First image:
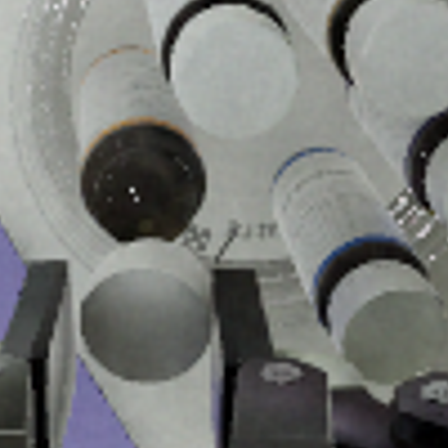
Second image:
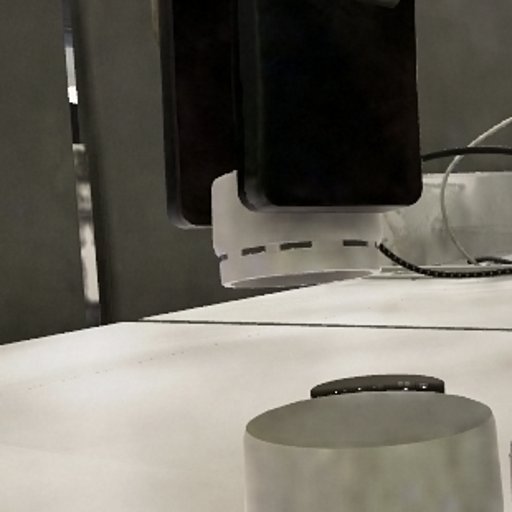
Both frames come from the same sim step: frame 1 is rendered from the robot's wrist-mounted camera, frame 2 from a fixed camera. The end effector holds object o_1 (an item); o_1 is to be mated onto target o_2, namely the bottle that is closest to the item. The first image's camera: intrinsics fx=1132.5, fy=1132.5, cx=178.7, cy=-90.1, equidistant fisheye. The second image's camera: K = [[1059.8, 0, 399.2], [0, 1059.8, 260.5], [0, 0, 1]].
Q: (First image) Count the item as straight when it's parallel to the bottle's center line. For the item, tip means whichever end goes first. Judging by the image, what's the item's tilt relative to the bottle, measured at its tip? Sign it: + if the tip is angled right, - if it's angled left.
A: 9°
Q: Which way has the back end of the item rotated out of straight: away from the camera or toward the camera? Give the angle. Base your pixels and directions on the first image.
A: Toward the camera, 4°
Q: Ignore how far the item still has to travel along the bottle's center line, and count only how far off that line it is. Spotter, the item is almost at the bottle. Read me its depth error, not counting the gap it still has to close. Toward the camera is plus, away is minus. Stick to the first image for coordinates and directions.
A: -10 mm
